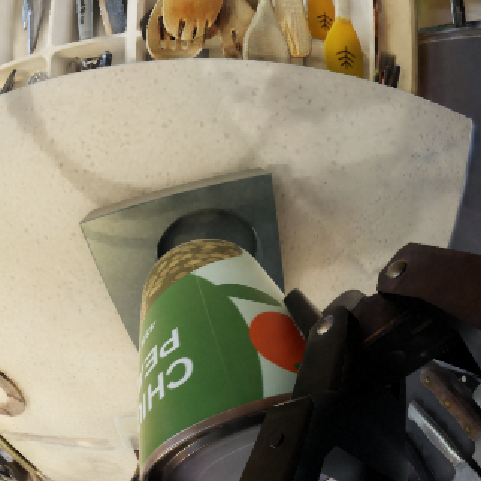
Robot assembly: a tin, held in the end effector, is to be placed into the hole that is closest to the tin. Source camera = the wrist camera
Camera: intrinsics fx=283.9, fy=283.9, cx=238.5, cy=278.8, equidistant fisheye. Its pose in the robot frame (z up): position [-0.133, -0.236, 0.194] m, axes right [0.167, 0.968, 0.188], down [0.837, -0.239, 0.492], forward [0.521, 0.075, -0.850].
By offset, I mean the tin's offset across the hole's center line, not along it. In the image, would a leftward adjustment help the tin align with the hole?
No
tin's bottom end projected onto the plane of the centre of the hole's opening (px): (201, 270)
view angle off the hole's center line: 27 degrees
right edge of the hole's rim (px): (262, 251)
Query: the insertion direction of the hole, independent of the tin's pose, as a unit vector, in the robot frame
[0.00, 0.00, -1.00]
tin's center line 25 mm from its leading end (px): (213, 322)
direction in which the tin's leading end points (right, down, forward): [-0.26, -0.43, 0.86]
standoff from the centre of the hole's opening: 37 mm
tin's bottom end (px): (205, 298)
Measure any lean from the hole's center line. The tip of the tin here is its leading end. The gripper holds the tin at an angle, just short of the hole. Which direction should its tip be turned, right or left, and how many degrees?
Right, 4 degrees
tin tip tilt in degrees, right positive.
-4
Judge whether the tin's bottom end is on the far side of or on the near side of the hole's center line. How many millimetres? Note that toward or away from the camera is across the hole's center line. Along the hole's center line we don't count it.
6 mm to the far side
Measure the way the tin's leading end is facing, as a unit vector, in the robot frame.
[0.05, -0.08, -1.00]
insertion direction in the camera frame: [-0.19, -0.49, 0.85]
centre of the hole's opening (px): (209, 260)
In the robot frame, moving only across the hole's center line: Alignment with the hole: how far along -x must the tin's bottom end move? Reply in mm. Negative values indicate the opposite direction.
5
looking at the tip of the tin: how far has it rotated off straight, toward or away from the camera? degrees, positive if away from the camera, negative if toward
+3°
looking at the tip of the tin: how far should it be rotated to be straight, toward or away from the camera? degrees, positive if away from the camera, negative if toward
-3°
